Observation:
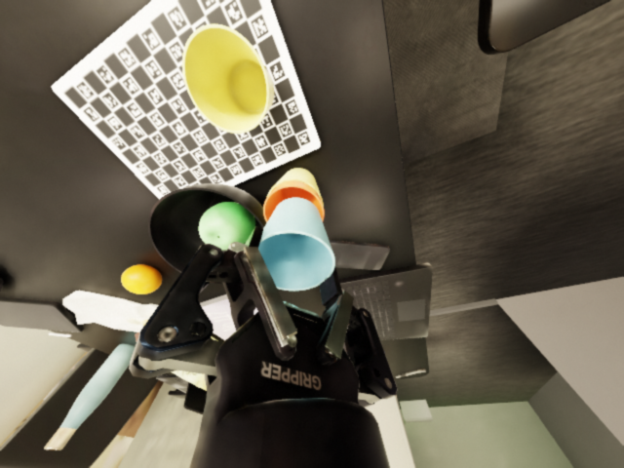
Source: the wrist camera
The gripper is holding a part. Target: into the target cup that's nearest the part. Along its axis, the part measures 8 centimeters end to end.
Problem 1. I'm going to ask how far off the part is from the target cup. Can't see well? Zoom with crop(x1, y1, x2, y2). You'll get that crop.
crop(220, 170, 360, 310)
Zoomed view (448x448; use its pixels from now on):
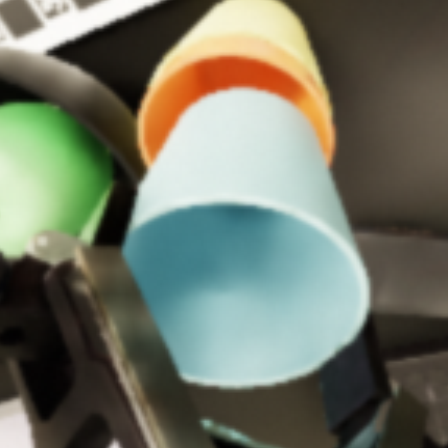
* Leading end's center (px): (246, 153)
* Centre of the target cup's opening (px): (236, 143)
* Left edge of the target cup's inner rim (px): (143, 126)
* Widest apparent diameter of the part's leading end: 147 px
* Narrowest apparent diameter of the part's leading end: 123 px
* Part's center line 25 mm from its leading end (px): (242, 190)
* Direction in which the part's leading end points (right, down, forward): [-0.02, -0.61, 0.79]
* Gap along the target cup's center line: 5.5 mm
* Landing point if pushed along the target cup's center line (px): (247, 146)
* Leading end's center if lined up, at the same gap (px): (234, 150)

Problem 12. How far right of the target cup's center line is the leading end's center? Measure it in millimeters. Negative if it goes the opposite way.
4.5

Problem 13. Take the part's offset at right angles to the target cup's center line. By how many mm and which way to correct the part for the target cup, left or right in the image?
4.5 mm left

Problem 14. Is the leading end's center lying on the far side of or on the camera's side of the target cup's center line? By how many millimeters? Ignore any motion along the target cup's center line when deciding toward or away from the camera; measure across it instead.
0.5 mm to the far side

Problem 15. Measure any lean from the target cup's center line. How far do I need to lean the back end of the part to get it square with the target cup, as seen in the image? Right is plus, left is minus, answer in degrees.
-2°

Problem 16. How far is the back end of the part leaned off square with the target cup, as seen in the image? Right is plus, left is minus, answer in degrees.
2°

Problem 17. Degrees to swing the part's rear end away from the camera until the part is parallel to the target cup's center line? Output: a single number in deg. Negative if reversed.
-1
